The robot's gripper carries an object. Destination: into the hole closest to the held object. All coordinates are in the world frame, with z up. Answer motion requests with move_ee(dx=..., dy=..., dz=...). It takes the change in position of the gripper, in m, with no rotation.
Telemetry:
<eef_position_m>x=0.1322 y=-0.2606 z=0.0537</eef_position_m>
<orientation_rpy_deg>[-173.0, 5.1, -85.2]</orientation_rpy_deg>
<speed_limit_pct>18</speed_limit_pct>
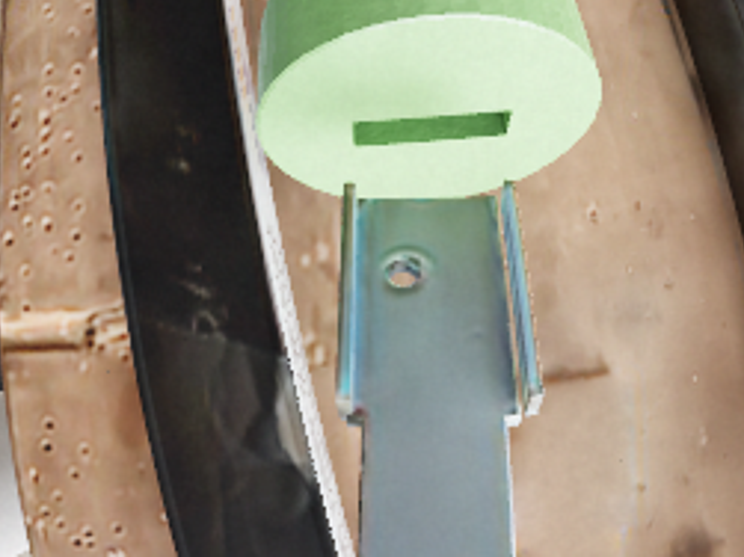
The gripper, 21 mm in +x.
move_ee(dx=0.0210, dy=0.0000, dz=0.0000)
